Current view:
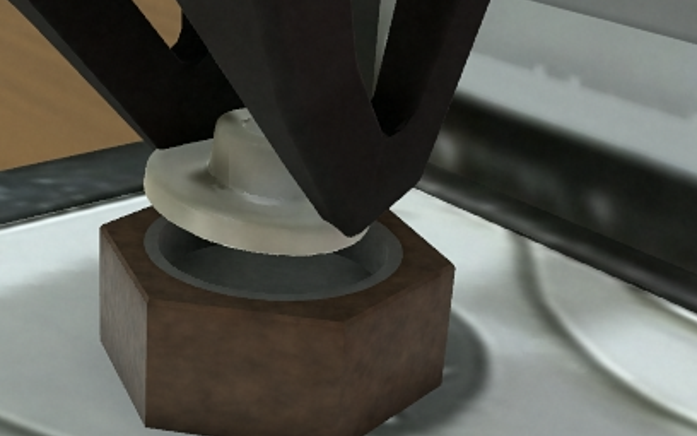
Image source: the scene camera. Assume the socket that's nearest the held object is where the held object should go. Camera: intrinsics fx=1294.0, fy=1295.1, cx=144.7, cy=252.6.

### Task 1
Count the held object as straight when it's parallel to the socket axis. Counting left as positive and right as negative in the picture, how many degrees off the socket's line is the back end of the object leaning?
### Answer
-8°
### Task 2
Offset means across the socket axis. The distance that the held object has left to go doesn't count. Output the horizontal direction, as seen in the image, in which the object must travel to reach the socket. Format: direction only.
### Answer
right
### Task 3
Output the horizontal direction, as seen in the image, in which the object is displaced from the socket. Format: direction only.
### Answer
left
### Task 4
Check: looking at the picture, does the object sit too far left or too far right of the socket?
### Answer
Too far left
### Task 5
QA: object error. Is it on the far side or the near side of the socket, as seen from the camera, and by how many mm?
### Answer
Near side, 3.8 mm
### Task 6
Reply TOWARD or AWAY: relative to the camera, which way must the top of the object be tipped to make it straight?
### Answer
AWAY
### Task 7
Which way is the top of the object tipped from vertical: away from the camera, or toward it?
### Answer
toward
